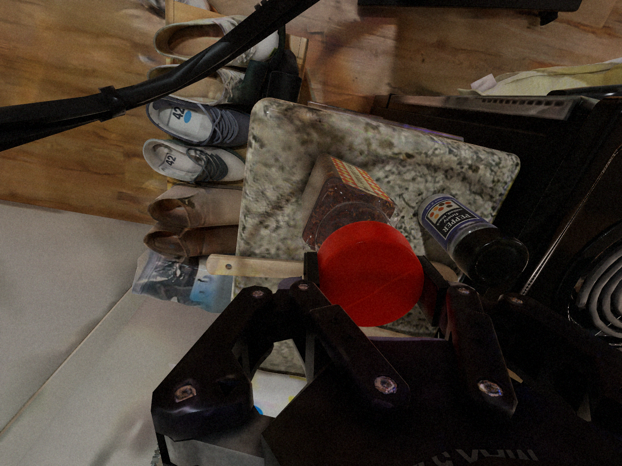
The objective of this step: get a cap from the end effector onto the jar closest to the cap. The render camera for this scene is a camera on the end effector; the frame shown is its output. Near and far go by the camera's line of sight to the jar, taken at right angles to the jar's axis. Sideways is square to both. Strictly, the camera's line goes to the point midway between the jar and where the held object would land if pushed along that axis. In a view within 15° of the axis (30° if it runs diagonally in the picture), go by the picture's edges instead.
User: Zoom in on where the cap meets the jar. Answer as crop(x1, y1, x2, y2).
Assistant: crop(270, 140, 450, 320)
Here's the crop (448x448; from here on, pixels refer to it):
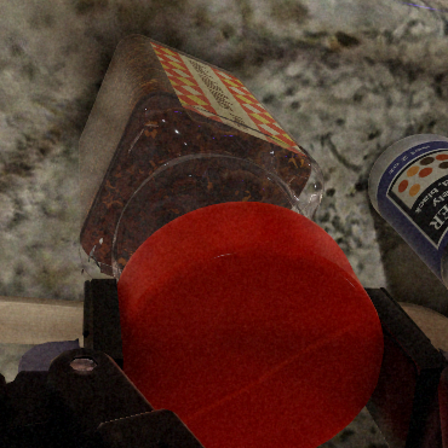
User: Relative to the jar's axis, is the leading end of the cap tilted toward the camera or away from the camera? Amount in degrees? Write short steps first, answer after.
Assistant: If it were straight, the cap would be seen about 34° from end-on
It's seen about 33° from end-on
Its tail end leans 34 - 33 = 1° toward the camera, so its leading end points away from the camera
=> 1° away
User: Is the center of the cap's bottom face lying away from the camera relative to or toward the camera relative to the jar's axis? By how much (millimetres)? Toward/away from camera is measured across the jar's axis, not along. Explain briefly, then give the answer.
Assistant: Leading end at (232, 310), jar at (223, 285)
Gap along the axis ≈ 8.4 mm
Pushed straight on, it lands at (225, 292)
Its miss has a component of 8.0 px away from the camera
Scale that way ≈ 3.53 px/mm
Offset = 8.0 / 3.53 = 2.3 mm
=> 2.3 mm away
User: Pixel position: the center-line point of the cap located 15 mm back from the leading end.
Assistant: (242, 348)
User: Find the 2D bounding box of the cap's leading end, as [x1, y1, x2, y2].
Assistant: [112, 199, 354, 407]
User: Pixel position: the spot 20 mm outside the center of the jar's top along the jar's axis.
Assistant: (239, 331)
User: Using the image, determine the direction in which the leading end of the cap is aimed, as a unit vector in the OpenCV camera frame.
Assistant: [0.01, -0.43, 0.90]
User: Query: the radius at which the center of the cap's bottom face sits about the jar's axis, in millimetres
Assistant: 2.3
